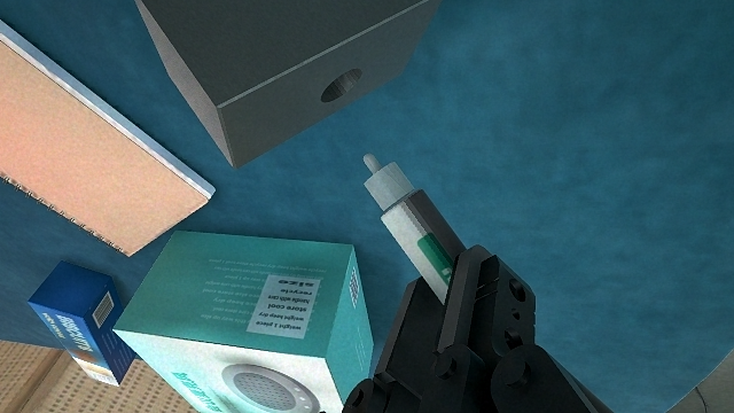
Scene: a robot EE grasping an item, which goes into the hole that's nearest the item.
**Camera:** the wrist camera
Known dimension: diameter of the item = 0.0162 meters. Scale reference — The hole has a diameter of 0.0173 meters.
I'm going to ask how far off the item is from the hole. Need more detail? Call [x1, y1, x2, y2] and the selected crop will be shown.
[210, 50, 520, 360]
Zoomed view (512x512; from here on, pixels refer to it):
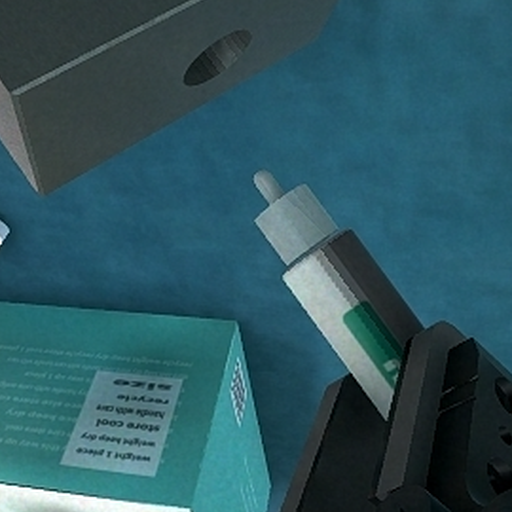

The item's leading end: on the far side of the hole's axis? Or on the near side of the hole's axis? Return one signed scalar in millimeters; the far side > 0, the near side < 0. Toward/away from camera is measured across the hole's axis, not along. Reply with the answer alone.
-7.9

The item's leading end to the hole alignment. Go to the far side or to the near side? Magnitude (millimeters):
7.9 mm to the far side

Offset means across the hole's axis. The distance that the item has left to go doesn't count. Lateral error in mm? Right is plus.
-6.8 mm

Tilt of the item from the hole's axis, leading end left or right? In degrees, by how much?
0°

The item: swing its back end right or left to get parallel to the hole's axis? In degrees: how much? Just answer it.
0°
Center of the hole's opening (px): [217, 58]
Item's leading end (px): [257, 171]
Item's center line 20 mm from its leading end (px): [318, 255]
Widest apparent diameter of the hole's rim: 84 px
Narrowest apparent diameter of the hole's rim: 28 px
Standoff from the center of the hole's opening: 25.2 mm
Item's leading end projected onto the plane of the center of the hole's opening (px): [182, 68]
